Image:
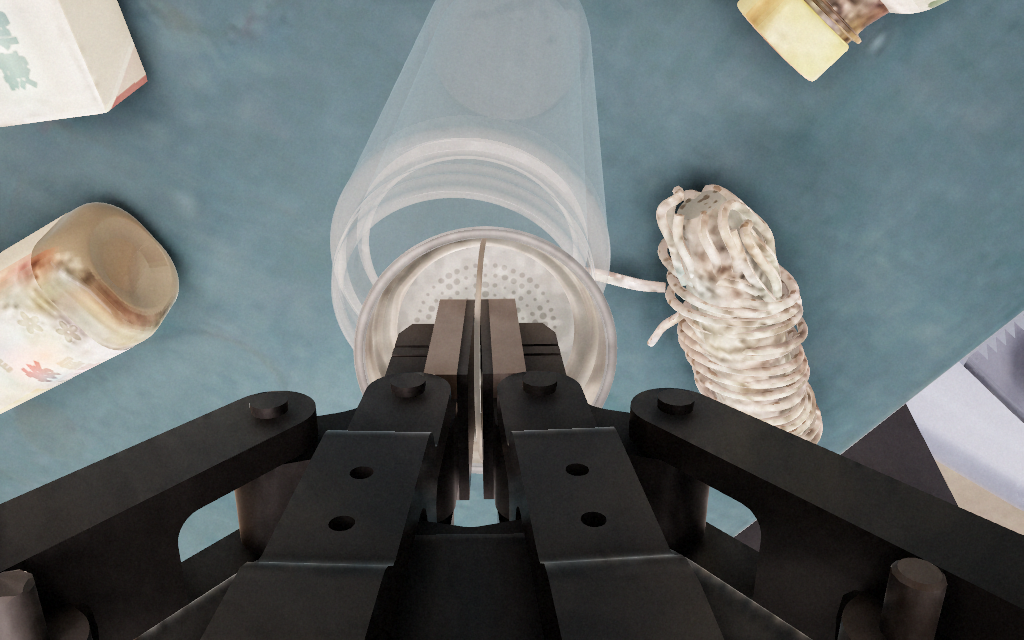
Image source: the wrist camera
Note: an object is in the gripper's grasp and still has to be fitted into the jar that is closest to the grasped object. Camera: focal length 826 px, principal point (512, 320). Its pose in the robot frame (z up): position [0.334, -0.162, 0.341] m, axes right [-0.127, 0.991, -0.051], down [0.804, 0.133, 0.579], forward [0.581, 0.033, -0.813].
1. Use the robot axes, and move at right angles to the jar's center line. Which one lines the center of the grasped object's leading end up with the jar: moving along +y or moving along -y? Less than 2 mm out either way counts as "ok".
-y
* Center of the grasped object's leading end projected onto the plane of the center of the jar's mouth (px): (488, 309)
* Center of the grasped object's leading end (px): (485, 332)

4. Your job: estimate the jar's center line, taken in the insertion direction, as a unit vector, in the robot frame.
[0.00, 0.00, -1.00]
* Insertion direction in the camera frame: [0.05, -0.58, 0.81]

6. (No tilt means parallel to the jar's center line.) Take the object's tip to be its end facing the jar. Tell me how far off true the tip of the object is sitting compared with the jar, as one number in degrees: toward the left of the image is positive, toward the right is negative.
2°

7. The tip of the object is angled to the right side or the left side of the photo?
It is angled to the left side.
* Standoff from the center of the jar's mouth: 8.4 mm
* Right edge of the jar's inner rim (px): (580, 325)
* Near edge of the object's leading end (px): (500, 233)

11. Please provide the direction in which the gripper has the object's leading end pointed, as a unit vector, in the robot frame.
[0.30, -0.04, -0.95]
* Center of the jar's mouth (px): (461, 307)

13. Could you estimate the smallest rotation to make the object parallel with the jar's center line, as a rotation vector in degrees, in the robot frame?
[3, 18, 0]
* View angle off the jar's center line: 35 degrees

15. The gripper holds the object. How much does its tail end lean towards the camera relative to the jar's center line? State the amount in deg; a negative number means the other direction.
18
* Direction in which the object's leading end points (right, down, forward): [-0.03, -0.31, 0.95]
